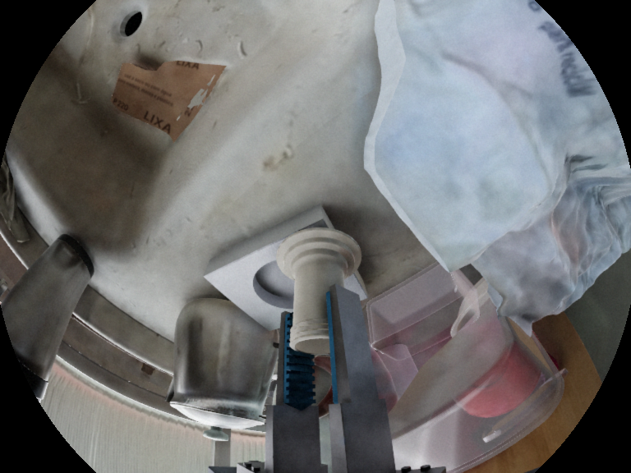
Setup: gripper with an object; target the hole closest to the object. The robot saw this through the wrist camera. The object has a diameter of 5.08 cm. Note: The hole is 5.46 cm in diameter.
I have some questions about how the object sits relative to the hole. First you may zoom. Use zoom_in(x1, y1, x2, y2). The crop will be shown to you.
zoom_in(190, 50, 520, 380)
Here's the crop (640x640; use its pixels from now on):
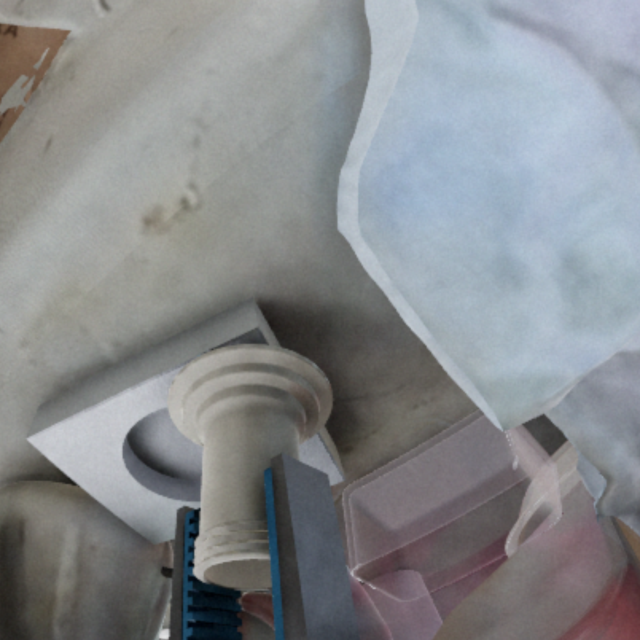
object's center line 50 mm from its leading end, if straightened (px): (268, 549)
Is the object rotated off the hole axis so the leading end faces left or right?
right
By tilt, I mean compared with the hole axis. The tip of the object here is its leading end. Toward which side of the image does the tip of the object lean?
Right
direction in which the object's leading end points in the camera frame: [-0.01, -0.69, 0.73]
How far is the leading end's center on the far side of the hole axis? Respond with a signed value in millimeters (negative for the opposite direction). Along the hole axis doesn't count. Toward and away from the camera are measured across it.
-31
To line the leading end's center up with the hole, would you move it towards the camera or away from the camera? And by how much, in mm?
away, 31 mm
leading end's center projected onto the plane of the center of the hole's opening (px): (248, 393)
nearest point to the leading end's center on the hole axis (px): (196, 471)
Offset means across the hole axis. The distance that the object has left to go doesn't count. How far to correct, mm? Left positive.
19 mm
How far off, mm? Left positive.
-19 mm
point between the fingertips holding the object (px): (248, 497)
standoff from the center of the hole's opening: 6 mm
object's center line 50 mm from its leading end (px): (253, 560)
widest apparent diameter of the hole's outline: 149 px
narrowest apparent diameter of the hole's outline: 98 px
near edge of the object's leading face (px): (251, 343)
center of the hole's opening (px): (196, 459)
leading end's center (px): (250, 405)
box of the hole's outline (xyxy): [122, 403, 270, 501]
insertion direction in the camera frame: [-0.07, -0.59, 0.80]
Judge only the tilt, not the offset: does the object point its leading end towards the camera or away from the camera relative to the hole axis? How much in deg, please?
towards, 7 deg
